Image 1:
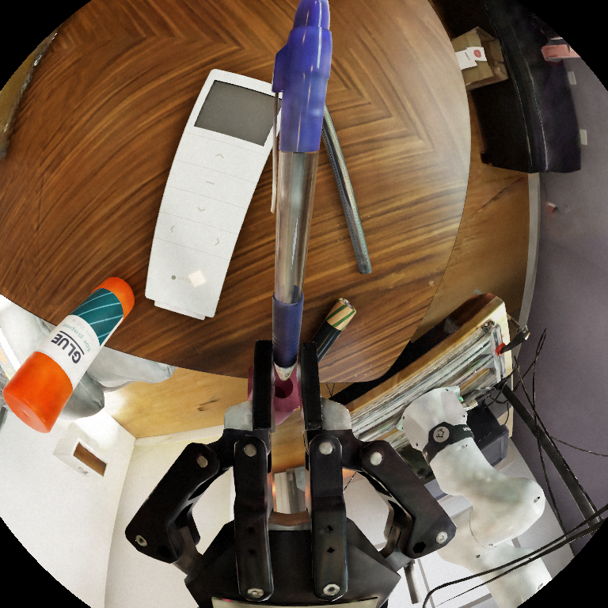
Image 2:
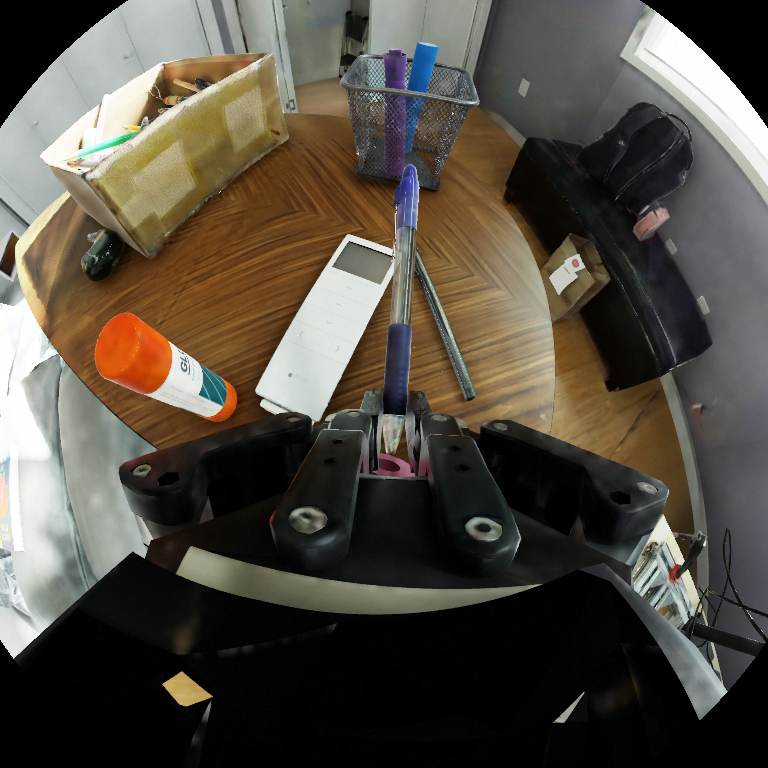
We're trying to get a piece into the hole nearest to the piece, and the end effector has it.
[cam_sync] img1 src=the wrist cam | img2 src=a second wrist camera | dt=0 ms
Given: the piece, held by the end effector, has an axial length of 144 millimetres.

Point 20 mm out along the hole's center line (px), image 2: (400, 423)
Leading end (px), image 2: (390, 454)
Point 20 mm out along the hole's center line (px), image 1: (291, 371)
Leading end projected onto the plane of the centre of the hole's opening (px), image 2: (388, 462)
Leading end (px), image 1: (284, 377)
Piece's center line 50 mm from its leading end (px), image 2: (398, 343)
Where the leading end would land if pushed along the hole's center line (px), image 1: (282, 380)

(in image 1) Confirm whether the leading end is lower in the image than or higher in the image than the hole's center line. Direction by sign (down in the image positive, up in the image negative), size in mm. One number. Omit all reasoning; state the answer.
-3.4

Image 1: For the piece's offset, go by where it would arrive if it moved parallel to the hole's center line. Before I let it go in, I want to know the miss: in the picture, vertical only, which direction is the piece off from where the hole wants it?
Up
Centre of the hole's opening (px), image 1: (281, 386)
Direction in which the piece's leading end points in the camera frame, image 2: [-0.07, 1.00, 0.02]

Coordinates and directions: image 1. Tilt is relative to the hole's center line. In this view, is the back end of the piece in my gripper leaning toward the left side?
Yes

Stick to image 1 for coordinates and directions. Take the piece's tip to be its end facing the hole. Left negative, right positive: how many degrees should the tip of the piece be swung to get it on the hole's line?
-12.6°

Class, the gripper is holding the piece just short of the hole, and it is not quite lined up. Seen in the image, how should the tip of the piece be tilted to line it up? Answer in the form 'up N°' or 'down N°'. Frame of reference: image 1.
up 5.7°

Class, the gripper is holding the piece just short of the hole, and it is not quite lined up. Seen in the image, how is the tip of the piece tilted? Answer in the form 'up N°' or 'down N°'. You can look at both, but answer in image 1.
down 5.7°
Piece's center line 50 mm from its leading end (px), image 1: (287, 309)
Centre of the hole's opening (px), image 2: (387, 464)
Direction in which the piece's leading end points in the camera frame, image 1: [-0.08, 0.71, 0.70]
